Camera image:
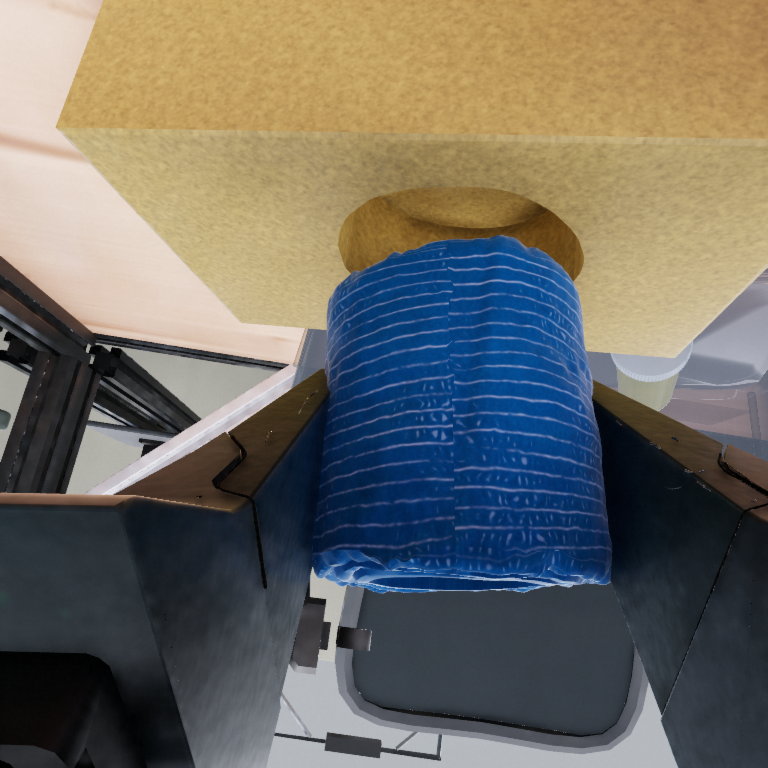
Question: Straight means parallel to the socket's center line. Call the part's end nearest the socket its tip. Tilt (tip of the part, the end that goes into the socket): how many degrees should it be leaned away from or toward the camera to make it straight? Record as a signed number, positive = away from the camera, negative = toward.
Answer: -6°
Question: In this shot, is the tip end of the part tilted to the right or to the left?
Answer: It's tilted to the left.
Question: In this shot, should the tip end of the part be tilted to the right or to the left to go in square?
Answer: It should be tilted to the right.
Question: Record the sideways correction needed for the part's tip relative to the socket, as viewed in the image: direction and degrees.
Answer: Right, 7°
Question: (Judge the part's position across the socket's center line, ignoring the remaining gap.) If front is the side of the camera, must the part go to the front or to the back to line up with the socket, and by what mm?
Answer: To the back, 2 mm.
